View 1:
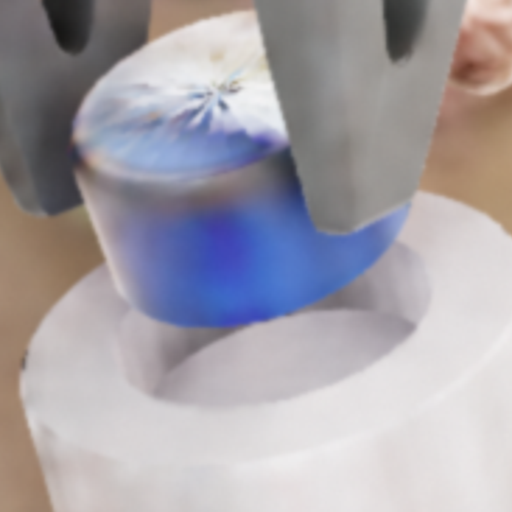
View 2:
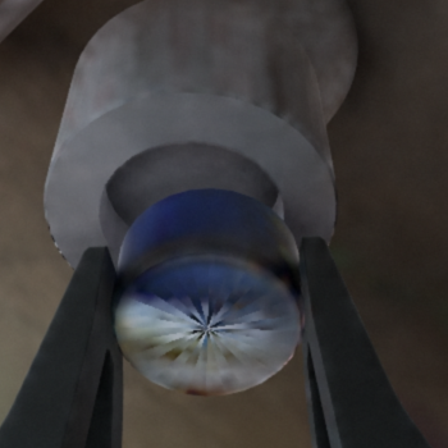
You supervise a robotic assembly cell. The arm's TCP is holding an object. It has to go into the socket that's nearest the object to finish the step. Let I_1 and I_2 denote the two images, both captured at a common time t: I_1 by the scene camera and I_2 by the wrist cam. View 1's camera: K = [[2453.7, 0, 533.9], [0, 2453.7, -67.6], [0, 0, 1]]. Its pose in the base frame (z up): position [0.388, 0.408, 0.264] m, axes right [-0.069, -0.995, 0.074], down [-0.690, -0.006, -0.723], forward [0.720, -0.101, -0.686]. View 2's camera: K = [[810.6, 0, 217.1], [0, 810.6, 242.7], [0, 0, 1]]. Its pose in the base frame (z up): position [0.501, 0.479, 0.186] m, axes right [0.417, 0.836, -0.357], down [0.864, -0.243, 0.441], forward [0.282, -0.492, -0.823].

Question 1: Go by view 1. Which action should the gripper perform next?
Swing the object's tail end 5° right and 6° farther from the camera, pivoting on its leading end. Move the object 0.9 mm left and 6.0 mm closer to the camera. Then guide it straight in.

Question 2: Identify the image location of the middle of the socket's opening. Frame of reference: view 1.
(273, 313)

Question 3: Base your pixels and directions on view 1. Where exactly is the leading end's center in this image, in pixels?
(262, 226)

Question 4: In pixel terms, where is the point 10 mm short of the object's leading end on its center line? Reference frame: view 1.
(233, 143)

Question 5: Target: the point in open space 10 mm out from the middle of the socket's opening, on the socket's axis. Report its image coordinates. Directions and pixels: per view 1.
(252, 223)

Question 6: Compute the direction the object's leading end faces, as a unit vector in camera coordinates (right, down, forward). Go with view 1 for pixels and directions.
[0.22, 0.84, 0.49]

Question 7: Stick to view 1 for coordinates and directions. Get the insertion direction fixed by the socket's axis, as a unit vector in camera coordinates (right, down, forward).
[0.16, 0.91, 0.38]

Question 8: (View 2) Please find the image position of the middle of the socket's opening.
(191, 218)

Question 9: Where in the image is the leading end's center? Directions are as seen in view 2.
(209, 266)

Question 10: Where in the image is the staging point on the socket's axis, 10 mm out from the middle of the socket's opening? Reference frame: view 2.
(189, 258)

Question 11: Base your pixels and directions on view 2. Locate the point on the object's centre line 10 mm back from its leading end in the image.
(208, 303)

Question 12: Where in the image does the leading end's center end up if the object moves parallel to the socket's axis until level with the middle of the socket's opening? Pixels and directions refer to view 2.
(209, 241)

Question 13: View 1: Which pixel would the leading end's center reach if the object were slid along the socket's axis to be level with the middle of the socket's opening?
(275, 281)

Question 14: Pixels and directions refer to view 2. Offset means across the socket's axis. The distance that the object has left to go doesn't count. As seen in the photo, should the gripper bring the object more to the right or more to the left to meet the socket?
It should bring it more to the left.

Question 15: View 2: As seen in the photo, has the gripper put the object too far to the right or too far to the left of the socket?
It has put it too far to the right.
